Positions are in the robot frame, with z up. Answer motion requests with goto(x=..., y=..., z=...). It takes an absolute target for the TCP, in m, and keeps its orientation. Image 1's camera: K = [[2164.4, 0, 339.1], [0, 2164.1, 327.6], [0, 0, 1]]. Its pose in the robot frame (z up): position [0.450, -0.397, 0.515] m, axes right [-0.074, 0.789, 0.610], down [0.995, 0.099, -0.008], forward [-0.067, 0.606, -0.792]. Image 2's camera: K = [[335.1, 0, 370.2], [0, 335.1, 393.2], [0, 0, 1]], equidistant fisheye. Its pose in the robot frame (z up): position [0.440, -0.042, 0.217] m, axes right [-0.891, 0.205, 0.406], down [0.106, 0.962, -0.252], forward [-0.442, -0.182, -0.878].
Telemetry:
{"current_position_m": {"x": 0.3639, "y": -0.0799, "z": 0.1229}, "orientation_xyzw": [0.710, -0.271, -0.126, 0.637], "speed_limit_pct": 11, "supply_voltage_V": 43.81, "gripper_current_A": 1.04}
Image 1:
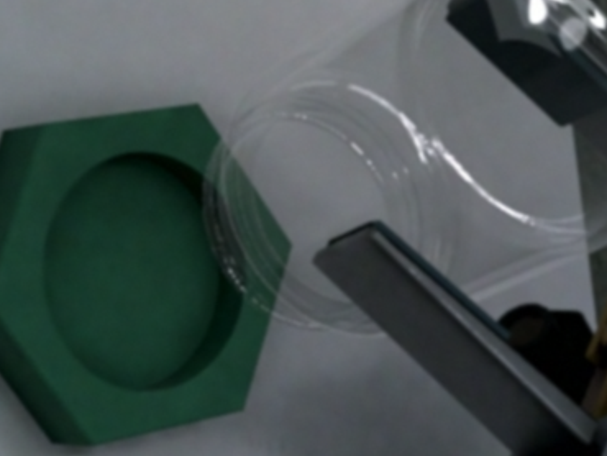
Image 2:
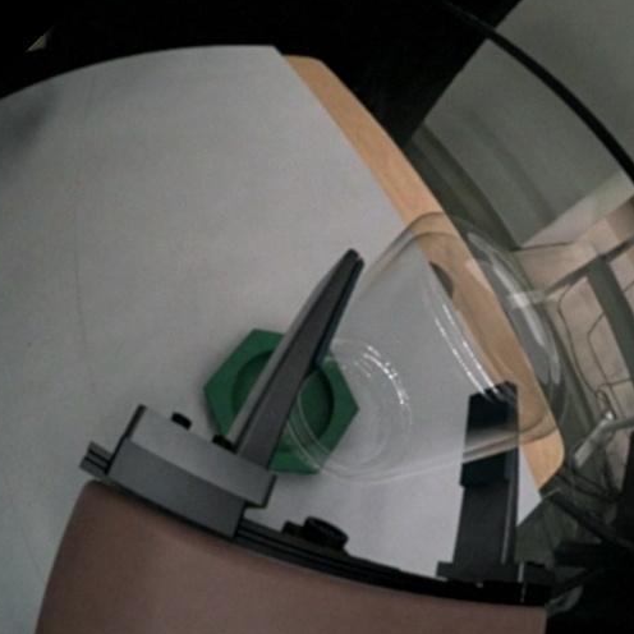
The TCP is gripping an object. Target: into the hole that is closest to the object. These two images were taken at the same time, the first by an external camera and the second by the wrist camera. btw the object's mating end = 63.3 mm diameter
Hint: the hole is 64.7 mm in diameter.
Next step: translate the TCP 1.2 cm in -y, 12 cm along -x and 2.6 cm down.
goto(x=0.2439, y=-0.0919, z=0.0969)
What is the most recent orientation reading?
[0.710, -0.271, -0.126, 0.637]
